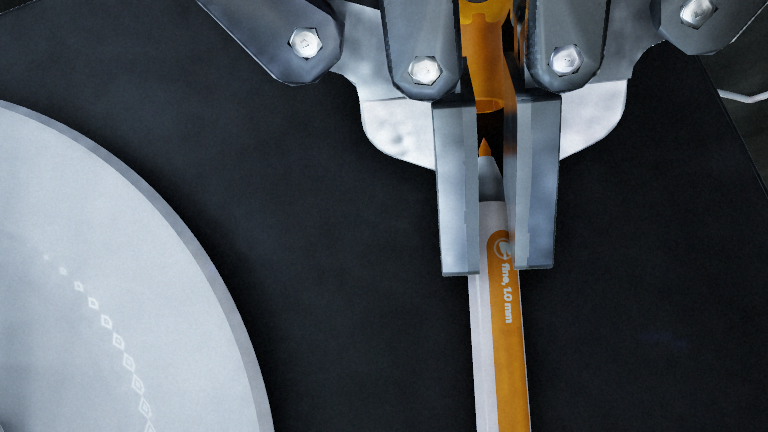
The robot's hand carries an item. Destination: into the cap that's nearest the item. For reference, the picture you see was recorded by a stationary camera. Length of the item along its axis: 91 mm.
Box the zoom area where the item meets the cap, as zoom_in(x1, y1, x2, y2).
zoom_in(300, 10, 540, 250)
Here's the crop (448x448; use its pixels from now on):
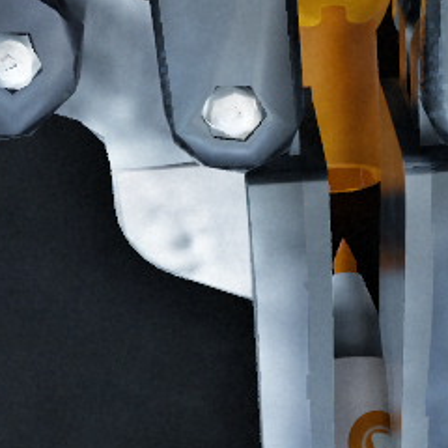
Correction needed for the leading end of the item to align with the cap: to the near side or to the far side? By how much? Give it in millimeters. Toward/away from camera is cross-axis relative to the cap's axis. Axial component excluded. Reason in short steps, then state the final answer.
Leading end at (342, 237), cap at (338, 179)
Gap along the axis ≈ 6.9 mm
Pushed straight in, it lands at (340, 180)
Its miss has a component of 1.4 px to the far side
Scale that way ≈ 2.72 px/mm
Offset = 1.4 / 2.72 = 0.5 mm
=> near side, 0.5 mm
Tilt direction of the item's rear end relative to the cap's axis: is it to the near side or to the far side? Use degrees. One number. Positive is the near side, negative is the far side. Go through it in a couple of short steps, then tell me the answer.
If it were straight, the item would be seen about 74° from end-on
It's seen about 69° from end-on
Its rear end leans 74 - 69 = 5° to the near side, so its leading end points to the far side
=> 5
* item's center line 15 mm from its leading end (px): (351, 360)
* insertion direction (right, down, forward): [-0.02, -0.99, 0.17]
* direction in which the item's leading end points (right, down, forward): [-0.03, -0.97, 0.26]
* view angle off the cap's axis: 71°
